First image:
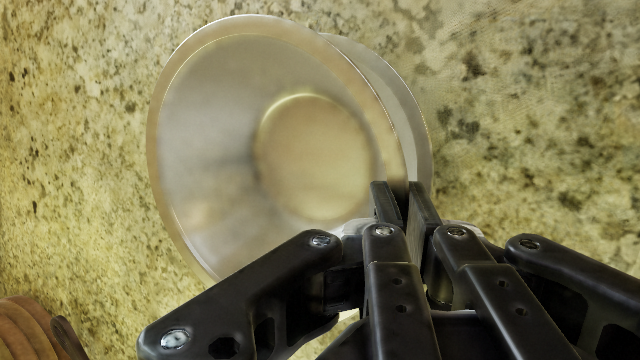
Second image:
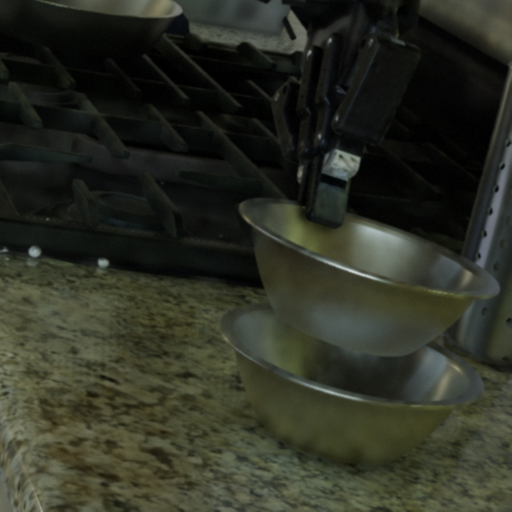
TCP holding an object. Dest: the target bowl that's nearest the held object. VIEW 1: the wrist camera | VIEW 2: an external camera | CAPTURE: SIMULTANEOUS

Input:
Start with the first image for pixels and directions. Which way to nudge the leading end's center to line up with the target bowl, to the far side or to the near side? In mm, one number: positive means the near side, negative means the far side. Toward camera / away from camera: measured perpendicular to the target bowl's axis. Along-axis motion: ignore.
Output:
-9.0
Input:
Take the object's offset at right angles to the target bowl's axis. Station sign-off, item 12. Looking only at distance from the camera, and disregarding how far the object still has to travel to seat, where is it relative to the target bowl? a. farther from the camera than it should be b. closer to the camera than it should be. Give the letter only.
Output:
b
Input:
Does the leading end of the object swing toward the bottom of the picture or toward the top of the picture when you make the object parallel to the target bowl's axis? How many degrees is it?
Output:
down, 5 degrees
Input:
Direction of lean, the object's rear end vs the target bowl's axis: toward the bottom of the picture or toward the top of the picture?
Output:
down
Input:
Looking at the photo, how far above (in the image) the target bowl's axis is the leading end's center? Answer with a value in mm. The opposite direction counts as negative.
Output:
+1.5
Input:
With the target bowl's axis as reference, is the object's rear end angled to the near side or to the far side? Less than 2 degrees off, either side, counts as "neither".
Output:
neither
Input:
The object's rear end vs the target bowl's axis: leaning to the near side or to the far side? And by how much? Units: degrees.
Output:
far side, 1 degree
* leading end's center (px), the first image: (311, 160)
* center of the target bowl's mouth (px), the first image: (307, 164)
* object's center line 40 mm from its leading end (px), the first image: (265, 179)
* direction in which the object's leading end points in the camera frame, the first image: [0.51, -0.25, 0.82]
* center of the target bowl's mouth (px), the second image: (350, 351)
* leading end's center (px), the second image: (340, 330)
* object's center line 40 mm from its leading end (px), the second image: (364, 259)
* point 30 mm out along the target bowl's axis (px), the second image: (364, 298)
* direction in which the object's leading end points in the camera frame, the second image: [-0.27, 0.94, 0.21]
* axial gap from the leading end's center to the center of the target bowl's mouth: 8.5 mm
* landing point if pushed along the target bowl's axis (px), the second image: (337, 345)
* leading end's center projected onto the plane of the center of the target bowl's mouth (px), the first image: (320, 158)
